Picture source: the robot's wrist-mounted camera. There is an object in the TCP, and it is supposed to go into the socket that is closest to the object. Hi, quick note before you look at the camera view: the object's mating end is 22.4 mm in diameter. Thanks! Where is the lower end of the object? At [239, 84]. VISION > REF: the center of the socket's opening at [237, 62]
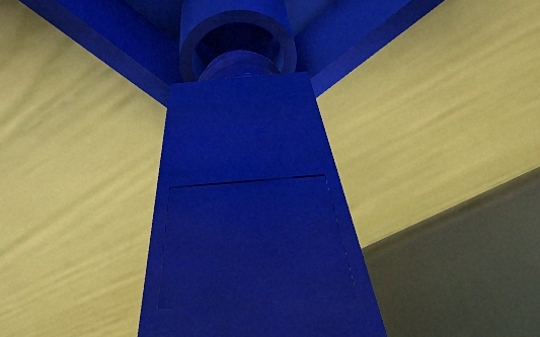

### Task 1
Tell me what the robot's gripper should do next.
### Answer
Swing the object's rear end 7.1° away from the camera, pivoting on its leading end. Move the object 2 mm towards the camera. Then guide it straight in.
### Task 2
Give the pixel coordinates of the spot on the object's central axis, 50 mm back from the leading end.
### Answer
[250, 206]
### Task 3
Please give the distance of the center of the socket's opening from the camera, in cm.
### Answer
16.1 cm
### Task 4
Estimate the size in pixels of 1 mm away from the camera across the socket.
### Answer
3.2
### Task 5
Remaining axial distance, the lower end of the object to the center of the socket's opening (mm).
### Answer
7 mm
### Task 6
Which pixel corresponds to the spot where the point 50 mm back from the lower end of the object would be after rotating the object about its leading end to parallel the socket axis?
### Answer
[253, 229]
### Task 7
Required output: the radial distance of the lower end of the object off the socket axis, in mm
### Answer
2 mm
